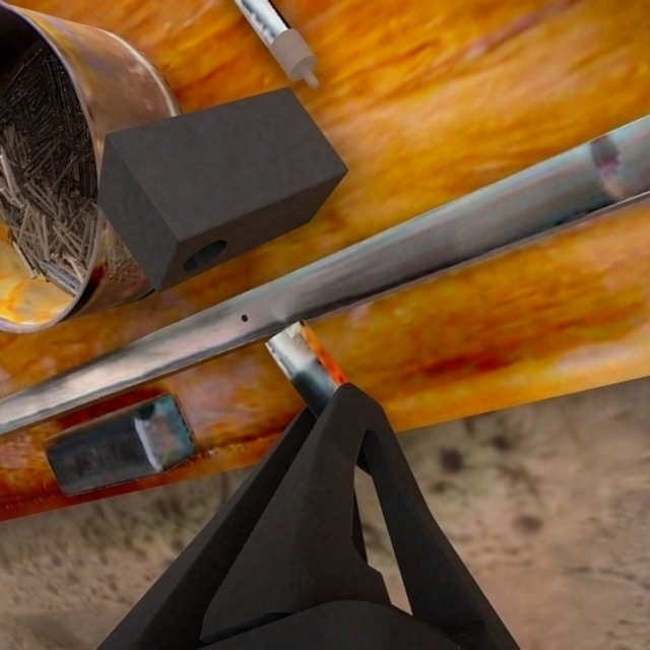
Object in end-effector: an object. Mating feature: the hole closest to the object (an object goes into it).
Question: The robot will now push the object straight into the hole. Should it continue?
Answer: No. Shift the object 6.1 mm to the left and 4.5 mm nearer to the camera. Then guide it straight in.
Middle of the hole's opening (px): [205, 255]
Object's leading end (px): [284, 331]
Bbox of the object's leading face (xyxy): [264, 317, 303, 344]
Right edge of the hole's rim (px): [227, 241]
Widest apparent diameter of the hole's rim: 51 px
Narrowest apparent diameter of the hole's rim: 15 px
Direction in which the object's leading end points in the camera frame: [-0.57, -0.82, 0.08]
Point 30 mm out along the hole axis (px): [266, 344]
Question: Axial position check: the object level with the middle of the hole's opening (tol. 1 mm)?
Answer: No
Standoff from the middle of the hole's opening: 29.5 mm
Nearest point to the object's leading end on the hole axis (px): [265, 342]
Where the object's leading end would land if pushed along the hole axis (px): [226, 247]
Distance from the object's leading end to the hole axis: 7.6 mm
